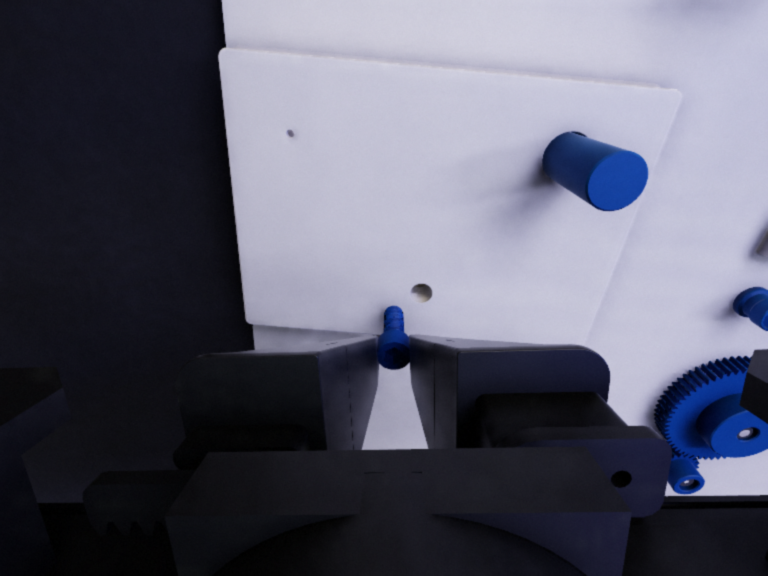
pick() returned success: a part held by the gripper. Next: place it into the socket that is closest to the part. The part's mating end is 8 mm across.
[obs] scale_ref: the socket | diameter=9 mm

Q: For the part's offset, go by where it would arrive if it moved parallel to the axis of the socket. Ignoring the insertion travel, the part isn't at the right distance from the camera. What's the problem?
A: It's too far from the camera.
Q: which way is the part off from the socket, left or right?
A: left
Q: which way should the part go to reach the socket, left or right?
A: right
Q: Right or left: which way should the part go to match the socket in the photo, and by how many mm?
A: Right, 11.8 mm
